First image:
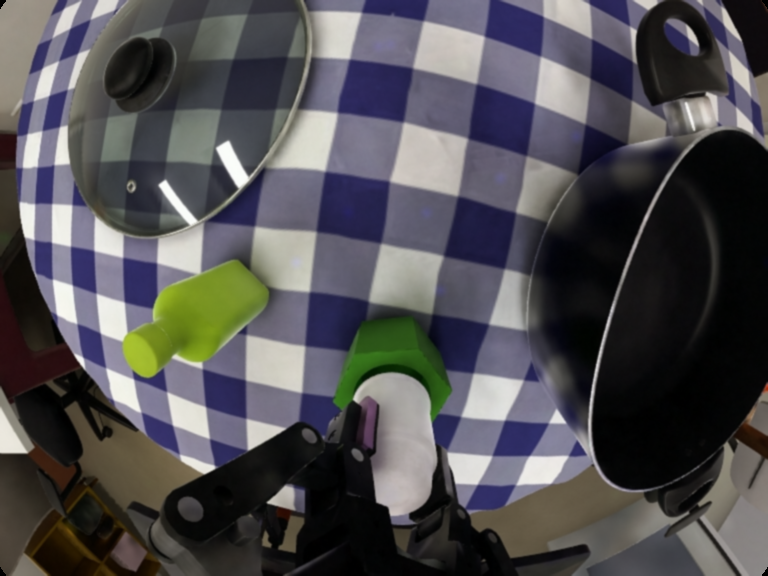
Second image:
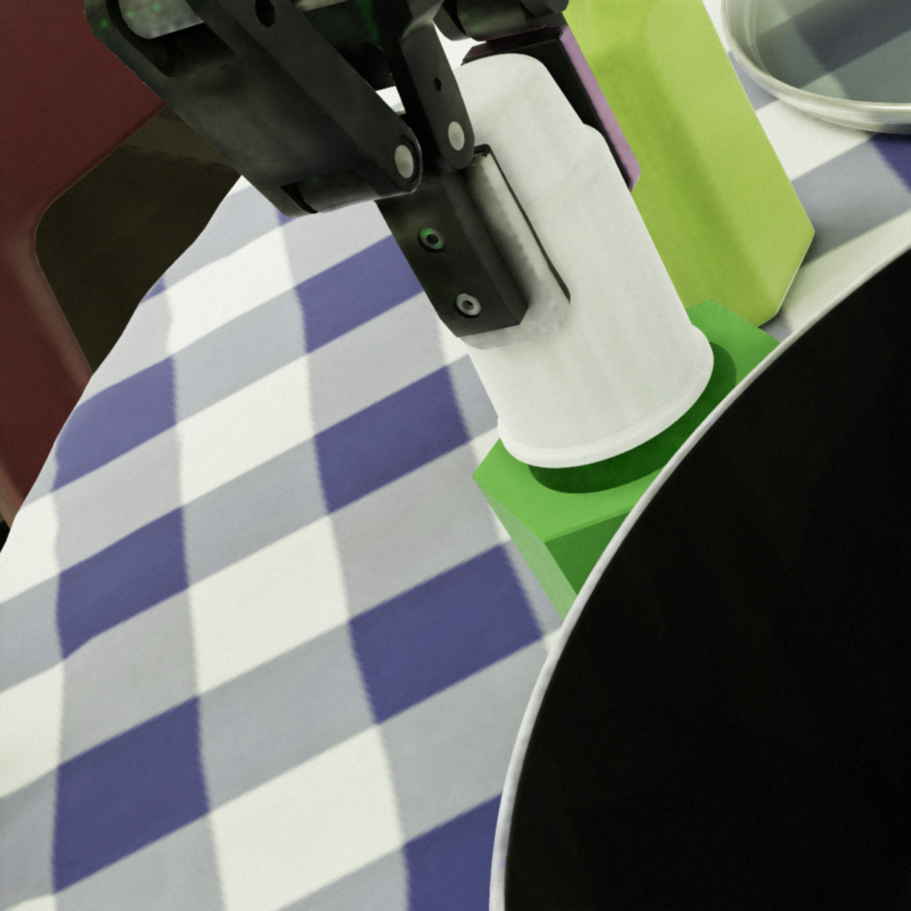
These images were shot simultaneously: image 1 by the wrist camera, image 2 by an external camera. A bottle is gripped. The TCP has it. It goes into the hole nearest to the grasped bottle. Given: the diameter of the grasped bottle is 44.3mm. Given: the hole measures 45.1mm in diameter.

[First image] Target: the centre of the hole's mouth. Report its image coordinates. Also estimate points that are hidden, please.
(392, 397)
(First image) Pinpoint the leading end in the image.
(391, 406)
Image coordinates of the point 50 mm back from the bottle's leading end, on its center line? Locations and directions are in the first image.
(392, 463)
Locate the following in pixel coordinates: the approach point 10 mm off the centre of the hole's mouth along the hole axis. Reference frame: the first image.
(392, 407)
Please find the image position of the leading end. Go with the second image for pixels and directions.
(606, 395)
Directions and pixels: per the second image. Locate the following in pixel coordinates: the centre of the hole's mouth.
(630, 414)
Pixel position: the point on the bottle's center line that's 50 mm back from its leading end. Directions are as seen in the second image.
(506, 183)
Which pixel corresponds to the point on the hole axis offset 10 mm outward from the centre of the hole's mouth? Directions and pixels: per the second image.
(608, 375)
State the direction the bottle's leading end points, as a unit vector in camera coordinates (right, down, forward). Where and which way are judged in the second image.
[0.40, 0.77, 0.50]
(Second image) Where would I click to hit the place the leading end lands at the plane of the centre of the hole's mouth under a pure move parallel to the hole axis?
(620, 419)
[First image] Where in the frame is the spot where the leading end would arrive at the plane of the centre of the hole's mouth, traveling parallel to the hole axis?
(391, 400)
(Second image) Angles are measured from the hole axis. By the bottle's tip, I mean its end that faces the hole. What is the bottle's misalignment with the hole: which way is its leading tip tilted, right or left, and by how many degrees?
Left, 4 degrees
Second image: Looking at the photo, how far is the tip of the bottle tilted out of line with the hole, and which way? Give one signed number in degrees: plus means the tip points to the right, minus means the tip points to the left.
-4°
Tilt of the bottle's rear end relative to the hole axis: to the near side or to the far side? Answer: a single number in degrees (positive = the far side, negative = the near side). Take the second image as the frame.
0
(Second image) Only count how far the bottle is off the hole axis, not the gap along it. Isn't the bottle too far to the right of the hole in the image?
No
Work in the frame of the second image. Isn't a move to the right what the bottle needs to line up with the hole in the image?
Yes
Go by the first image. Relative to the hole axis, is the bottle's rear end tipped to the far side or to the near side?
Near side
